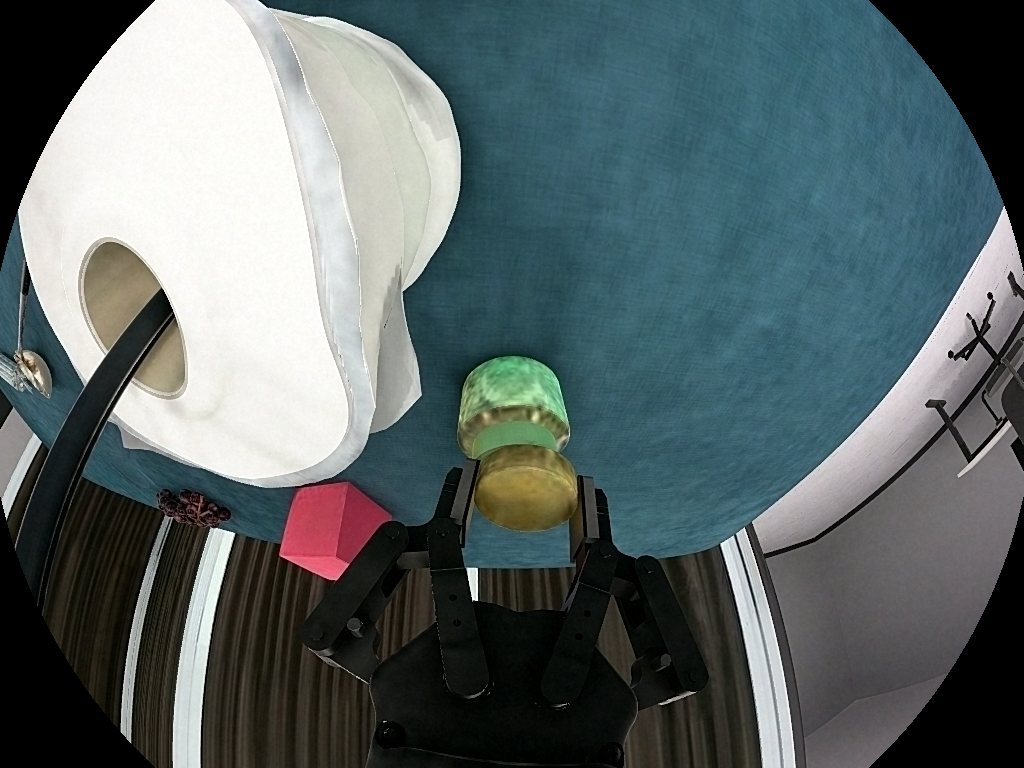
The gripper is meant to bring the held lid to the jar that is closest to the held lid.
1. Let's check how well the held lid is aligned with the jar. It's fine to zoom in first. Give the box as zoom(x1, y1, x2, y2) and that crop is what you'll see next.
zoom(430, 360, 620, 550)
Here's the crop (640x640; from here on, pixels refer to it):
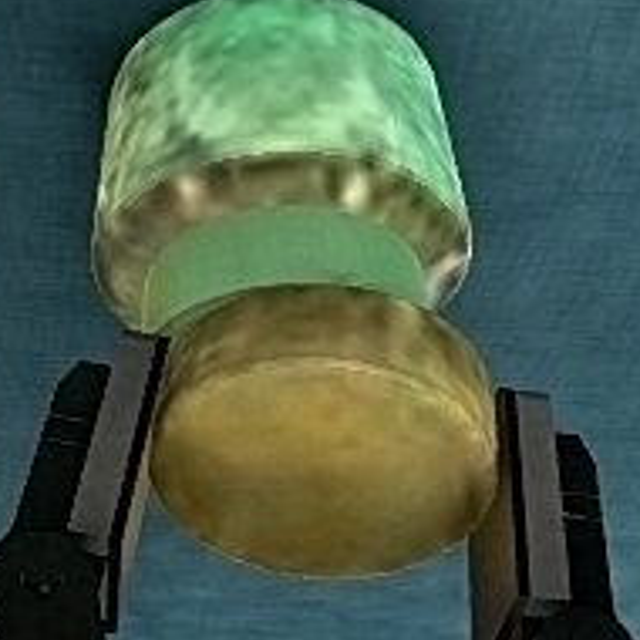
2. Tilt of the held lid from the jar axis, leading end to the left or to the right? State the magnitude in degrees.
7° right
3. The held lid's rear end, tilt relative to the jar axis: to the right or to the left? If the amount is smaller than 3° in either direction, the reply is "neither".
left
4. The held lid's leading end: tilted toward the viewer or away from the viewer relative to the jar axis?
away
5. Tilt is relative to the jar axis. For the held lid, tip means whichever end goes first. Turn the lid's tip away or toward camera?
toward
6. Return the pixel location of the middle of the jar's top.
(288, 367)
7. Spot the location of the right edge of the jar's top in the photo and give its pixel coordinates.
(434, 356)
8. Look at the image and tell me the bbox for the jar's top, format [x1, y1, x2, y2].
[140, 283, 433, 435]
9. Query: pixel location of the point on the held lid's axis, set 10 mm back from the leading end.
(322, 458)
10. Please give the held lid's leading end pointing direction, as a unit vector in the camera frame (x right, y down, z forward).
[0.10, -0.54, 0.83]
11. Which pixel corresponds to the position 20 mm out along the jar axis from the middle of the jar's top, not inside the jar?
(295, 492)
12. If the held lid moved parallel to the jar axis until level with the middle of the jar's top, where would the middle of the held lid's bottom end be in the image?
(324, 367)
